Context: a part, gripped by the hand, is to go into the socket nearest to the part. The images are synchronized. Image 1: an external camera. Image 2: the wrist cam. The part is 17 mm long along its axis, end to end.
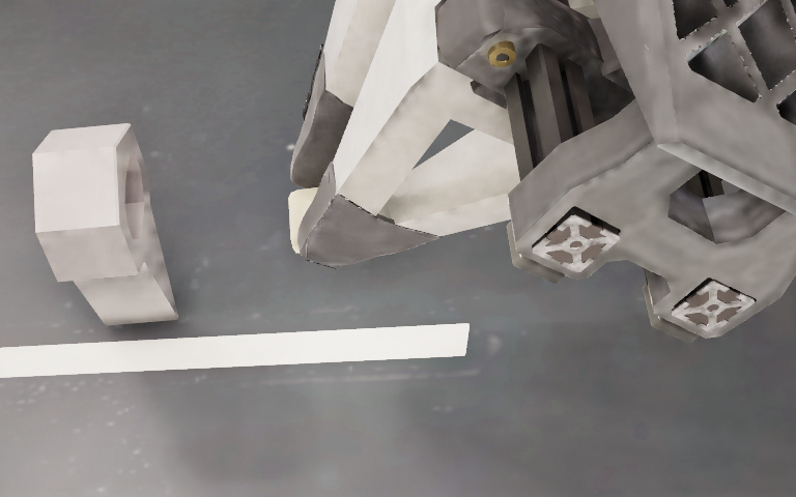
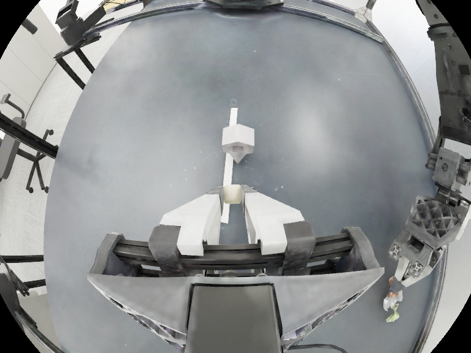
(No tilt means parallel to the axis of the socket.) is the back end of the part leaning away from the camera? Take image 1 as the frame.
yes
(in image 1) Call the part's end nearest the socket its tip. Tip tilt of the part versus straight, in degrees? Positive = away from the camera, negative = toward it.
-2.7°
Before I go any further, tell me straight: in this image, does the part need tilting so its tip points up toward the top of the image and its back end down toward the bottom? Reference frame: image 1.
Yes
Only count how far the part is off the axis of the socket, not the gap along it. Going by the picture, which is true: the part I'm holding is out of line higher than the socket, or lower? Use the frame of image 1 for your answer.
lower
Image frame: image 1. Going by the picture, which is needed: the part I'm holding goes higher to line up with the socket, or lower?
higher
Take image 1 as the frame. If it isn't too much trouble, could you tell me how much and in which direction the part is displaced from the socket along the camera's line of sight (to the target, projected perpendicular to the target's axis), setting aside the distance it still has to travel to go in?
3.1 mm away from the camera
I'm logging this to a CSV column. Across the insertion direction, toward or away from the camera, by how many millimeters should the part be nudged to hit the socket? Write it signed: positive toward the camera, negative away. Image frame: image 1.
3.1
